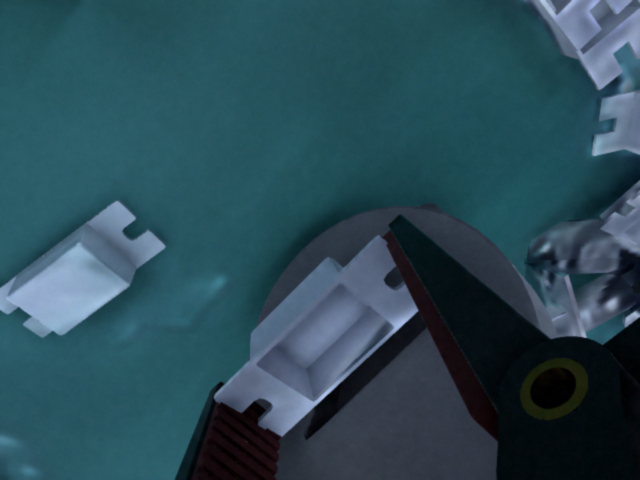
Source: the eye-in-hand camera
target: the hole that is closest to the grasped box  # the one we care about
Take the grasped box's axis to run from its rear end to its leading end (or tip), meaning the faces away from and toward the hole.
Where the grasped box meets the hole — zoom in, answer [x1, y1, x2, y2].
[270, 190, 560, 480]
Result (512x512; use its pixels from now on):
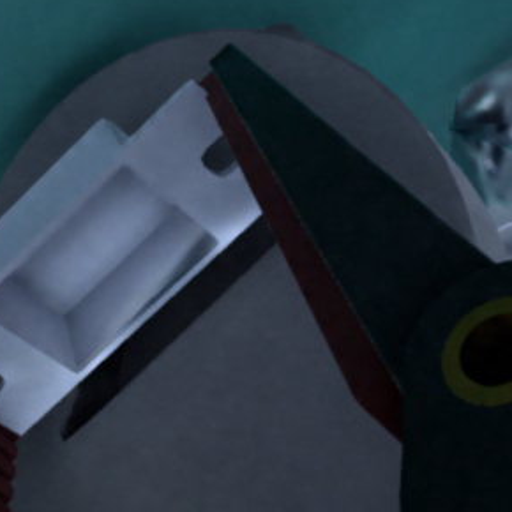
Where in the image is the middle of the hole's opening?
(165, 289)
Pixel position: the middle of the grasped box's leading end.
(143, 288)
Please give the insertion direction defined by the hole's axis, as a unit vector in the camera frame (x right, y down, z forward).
[0.59, 0.38, 0.71]
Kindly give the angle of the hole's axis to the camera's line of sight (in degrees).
33
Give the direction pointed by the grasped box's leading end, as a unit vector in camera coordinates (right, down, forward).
[0.70, 0.62, 0.36]
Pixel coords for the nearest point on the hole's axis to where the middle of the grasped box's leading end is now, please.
(139, 279)
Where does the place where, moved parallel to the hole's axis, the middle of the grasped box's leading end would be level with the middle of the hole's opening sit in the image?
(170, 297)
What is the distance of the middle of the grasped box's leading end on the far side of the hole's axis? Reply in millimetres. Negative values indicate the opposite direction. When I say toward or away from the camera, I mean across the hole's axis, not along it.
-1
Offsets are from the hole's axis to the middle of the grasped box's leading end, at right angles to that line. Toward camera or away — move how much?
1 mm away from the camera.
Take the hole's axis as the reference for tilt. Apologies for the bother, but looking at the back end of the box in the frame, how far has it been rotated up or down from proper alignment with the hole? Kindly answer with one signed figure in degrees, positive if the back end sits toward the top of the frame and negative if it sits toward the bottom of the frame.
+15°
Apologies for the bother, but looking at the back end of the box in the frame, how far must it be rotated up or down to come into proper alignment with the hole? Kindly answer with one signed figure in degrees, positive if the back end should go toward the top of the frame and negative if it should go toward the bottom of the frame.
-15°
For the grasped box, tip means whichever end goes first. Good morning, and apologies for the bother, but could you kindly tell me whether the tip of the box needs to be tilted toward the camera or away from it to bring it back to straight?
Away
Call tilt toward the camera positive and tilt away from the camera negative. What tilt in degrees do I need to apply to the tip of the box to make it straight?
-21°
